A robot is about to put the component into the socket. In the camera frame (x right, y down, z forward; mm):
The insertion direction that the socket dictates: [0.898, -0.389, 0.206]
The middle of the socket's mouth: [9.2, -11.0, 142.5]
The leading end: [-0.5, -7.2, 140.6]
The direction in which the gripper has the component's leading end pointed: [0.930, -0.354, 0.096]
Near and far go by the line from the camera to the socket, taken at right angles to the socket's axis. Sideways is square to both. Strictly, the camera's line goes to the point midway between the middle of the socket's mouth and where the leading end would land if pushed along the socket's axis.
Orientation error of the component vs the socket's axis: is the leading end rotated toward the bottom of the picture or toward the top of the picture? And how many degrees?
Down, 2°

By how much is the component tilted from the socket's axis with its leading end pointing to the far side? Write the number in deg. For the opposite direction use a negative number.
-6

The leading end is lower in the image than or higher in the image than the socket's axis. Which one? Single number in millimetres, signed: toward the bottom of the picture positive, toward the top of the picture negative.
-0.3
